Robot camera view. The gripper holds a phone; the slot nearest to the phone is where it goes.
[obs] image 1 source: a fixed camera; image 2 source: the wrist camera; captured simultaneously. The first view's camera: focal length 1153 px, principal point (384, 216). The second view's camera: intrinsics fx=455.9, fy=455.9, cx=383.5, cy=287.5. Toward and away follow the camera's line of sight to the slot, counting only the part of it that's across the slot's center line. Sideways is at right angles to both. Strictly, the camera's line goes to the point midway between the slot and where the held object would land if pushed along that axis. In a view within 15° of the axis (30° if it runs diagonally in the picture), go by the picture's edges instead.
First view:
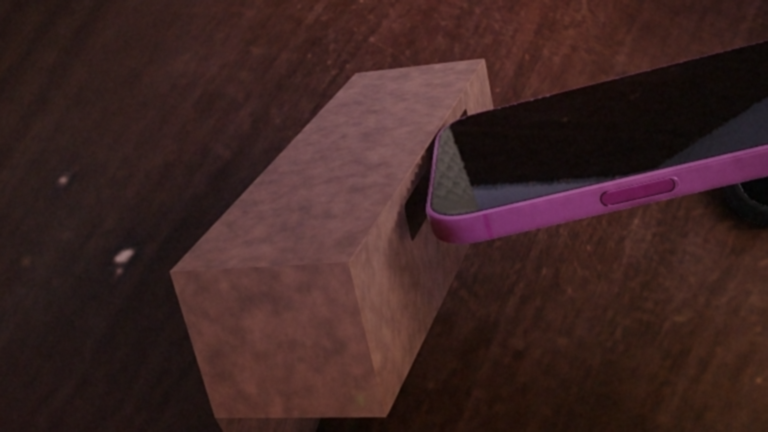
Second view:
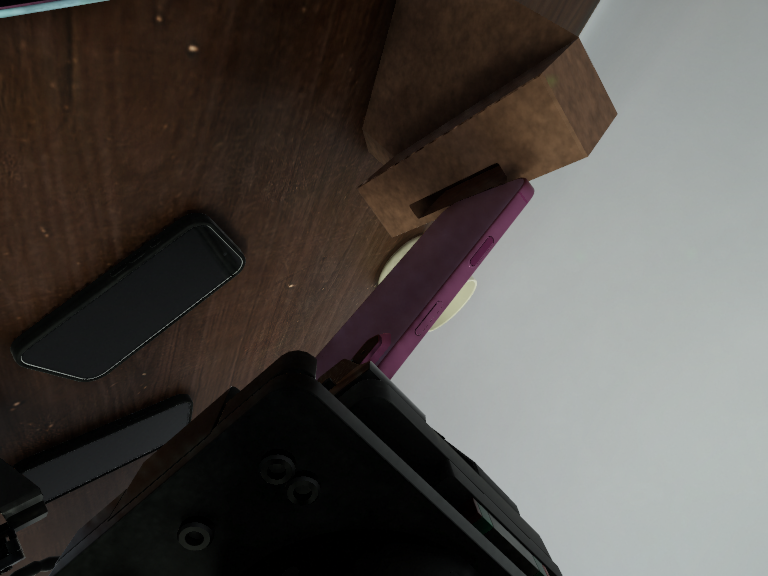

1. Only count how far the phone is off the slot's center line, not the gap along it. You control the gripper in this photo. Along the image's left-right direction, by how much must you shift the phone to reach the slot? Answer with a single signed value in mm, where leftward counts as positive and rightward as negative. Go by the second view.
+16 mm
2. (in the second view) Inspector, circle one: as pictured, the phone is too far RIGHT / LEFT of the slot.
Right
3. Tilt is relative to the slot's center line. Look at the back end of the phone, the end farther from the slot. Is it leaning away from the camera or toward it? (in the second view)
Away
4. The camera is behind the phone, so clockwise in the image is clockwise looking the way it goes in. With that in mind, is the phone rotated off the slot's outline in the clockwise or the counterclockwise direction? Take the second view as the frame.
It's rotated off in the counterclockwise direction.
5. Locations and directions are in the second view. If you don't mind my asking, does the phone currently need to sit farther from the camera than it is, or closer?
farther
